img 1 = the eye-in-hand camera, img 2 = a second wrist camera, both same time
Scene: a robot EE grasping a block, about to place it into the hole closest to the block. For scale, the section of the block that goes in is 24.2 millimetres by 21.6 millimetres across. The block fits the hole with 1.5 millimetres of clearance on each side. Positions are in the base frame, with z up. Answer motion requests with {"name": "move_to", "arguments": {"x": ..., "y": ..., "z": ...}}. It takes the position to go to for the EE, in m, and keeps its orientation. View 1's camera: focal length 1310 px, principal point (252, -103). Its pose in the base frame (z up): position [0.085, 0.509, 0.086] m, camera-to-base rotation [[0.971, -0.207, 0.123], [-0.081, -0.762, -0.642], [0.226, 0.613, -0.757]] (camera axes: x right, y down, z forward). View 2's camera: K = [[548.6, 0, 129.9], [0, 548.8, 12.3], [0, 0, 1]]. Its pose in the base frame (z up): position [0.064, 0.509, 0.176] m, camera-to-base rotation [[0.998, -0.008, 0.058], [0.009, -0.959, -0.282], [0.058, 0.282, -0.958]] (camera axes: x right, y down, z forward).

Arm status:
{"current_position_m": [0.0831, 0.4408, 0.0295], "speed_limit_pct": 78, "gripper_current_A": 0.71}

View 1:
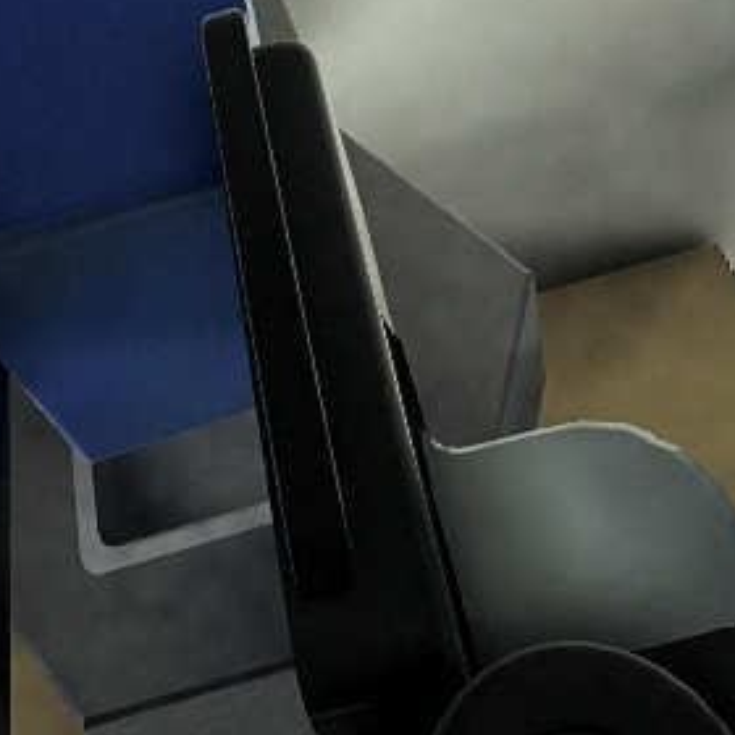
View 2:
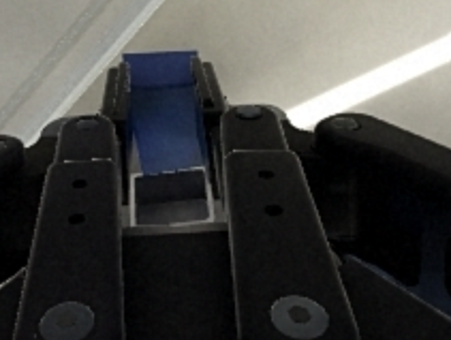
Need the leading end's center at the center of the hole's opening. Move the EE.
{"name": "move_to", "arguments": {"x": 0.0841, "y": 0.4214, "z": 0.0246}}
